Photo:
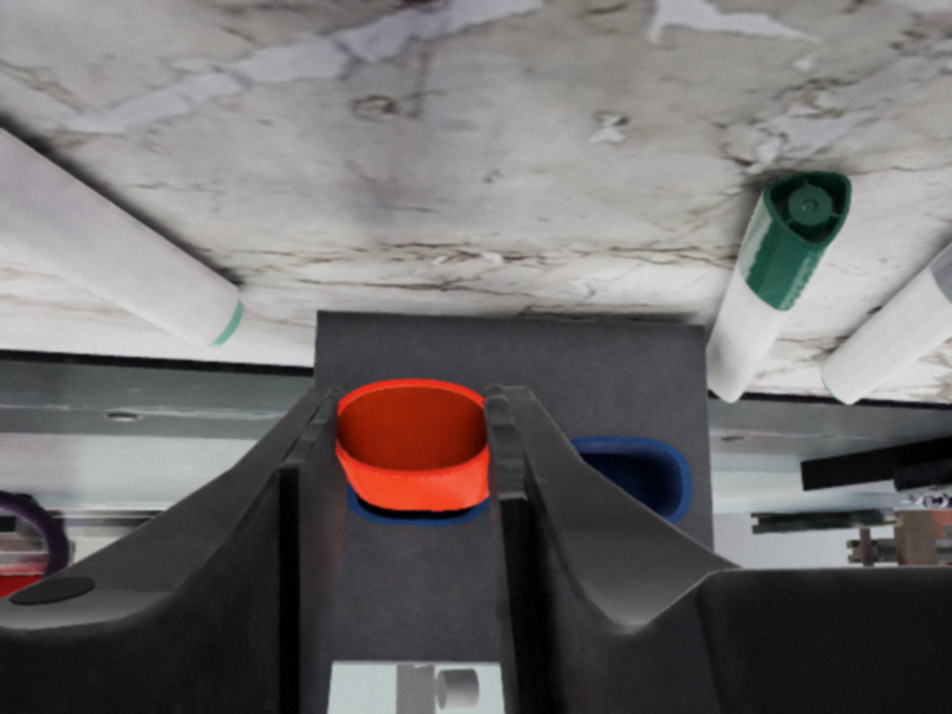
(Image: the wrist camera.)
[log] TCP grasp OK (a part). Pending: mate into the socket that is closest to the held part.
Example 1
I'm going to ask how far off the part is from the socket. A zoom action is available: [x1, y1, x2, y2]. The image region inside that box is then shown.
[300, 360, 530, 590]
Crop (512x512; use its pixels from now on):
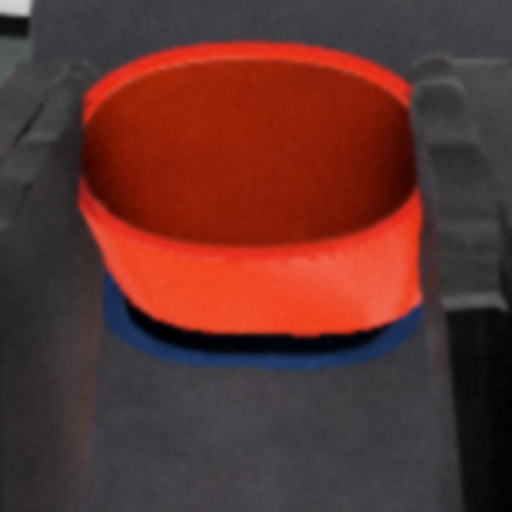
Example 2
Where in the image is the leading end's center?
[276, 232]
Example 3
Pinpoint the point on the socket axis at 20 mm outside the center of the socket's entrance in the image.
[268, 237]
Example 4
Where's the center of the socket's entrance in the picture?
[263, 261]
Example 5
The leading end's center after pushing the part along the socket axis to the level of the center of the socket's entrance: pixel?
[269, 262]
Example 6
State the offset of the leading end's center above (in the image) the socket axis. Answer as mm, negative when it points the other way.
-0.1
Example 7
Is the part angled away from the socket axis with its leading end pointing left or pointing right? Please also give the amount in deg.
right, 5°
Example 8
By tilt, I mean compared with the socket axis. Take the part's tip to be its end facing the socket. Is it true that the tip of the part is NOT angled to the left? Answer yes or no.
yes
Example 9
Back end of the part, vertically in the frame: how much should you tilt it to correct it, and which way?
4°, down
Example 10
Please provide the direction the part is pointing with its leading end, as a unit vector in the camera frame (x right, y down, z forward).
[0.00, 0.30, 0.96]
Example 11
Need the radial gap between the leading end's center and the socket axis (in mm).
0.5 mm
